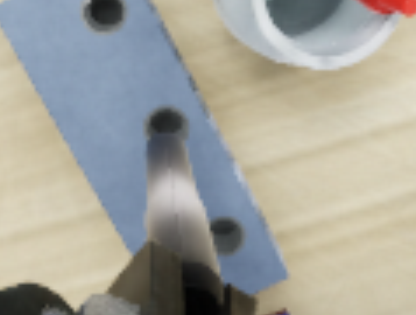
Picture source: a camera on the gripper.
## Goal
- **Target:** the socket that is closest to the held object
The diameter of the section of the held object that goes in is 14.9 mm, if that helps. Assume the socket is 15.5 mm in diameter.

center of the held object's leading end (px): (165, 151)
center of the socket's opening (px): (166, 128)
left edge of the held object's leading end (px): (144, 151)
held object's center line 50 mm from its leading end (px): (172, 200)
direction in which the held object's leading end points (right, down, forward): [-0.04, -0.30, 0.95]
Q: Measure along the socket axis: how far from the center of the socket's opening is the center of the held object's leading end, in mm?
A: Can't tell exactly from nearly end-on: about 23 to 55 mm. A side view would settle it.
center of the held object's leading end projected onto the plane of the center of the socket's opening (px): (165, 128)
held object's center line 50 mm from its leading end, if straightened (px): (165, 199)
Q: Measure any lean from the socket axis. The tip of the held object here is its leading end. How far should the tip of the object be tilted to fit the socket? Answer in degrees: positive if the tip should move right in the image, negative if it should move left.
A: +3°
